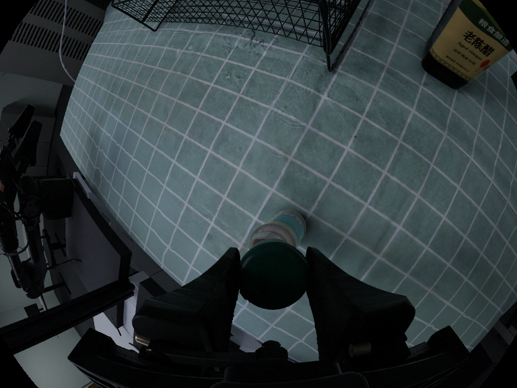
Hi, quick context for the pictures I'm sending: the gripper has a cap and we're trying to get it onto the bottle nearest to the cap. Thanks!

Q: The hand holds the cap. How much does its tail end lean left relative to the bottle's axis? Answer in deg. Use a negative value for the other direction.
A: -15

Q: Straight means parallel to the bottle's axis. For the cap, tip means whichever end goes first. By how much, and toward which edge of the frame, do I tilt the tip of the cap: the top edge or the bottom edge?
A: 6° toward the top edge

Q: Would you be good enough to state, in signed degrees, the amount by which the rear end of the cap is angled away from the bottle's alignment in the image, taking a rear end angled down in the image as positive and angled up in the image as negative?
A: -6°

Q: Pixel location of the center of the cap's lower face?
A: (272, 265)

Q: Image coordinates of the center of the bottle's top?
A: (261, 259)

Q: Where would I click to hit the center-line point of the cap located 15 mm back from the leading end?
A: (272, 274)

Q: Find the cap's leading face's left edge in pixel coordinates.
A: (244, 263)

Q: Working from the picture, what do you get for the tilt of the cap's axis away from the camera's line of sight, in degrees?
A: 18

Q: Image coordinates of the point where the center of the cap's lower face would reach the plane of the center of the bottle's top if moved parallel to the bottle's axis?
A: (275, 260)

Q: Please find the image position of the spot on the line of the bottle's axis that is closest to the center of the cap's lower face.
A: (257, 264)
